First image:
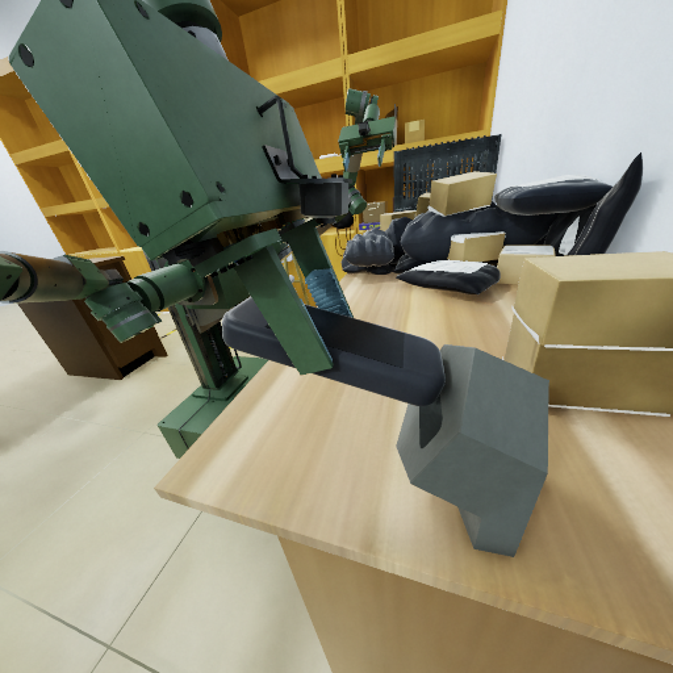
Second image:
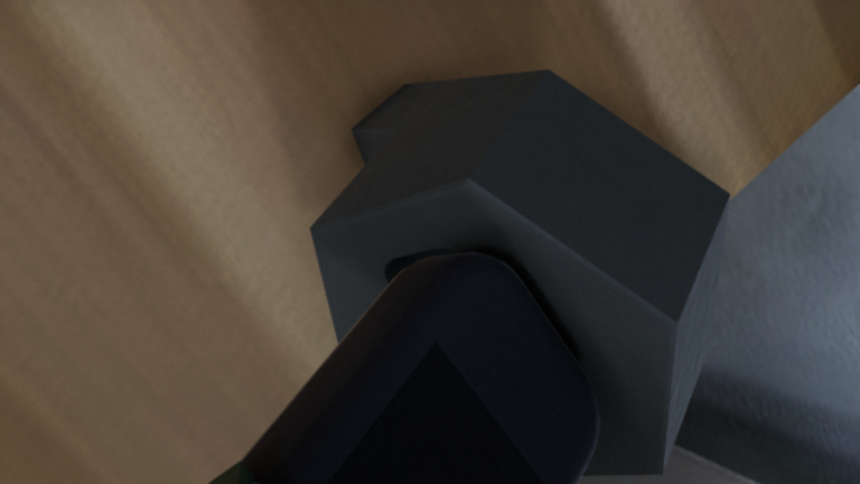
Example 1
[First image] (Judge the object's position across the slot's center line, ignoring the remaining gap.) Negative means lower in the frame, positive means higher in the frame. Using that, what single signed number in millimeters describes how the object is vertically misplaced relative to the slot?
+23.1 mm
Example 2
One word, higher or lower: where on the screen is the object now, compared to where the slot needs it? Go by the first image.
higher
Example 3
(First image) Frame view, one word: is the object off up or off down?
up
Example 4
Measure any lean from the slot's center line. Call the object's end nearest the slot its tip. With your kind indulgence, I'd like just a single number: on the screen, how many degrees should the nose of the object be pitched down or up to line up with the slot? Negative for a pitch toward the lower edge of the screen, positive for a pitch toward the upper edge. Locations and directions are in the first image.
-8°
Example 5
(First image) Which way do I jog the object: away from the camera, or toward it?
away
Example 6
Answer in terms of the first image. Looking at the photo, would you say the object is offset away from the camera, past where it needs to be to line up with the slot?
No
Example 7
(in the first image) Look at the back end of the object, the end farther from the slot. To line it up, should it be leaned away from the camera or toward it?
Toward it
